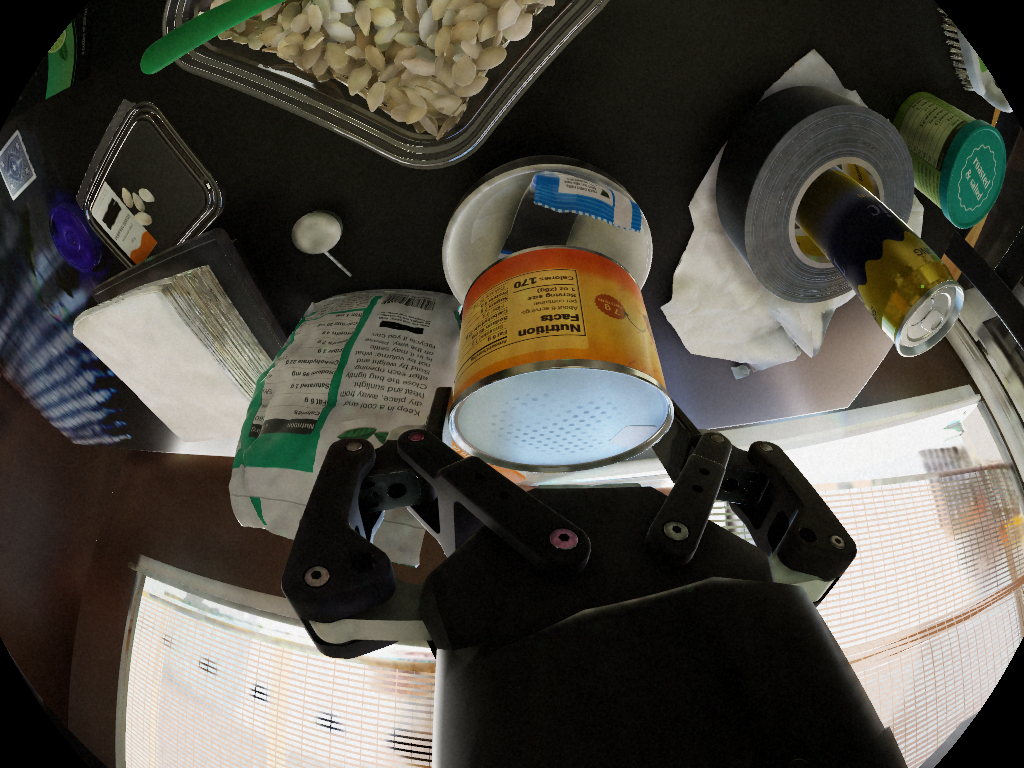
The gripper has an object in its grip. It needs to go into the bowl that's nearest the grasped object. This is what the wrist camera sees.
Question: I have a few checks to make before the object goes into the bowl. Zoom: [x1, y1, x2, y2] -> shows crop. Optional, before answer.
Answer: [360, 110, 800, 550]
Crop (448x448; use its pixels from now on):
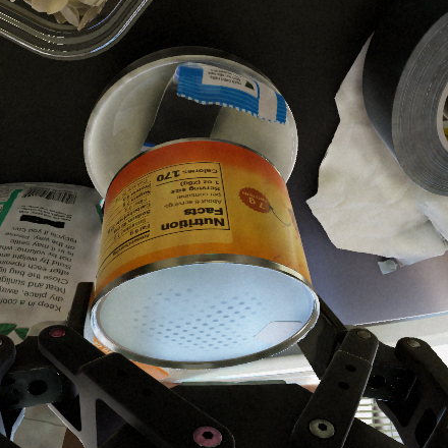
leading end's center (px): (197, 211)
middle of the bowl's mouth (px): (192, 158)
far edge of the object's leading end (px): (202, 264)
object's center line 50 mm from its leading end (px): (204, 307)
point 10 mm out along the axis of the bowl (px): (193, 168)
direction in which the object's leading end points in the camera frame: [0.01, -0.84, 0.55]
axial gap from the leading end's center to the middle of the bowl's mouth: 42.6 mm
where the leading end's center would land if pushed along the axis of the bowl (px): (191, 158)
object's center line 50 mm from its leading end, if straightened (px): (205, 301)

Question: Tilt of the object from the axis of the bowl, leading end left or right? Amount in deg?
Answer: right, 1.1°

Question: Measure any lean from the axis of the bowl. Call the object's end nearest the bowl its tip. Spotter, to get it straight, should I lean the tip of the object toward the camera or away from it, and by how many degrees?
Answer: Away from the camera, 4.8°

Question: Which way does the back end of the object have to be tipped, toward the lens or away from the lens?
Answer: Toward the lens

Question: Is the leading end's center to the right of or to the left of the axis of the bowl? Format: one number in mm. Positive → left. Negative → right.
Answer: 0.6

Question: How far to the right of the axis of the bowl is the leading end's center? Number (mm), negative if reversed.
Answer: -0.6
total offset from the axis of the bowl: 0.6 mm
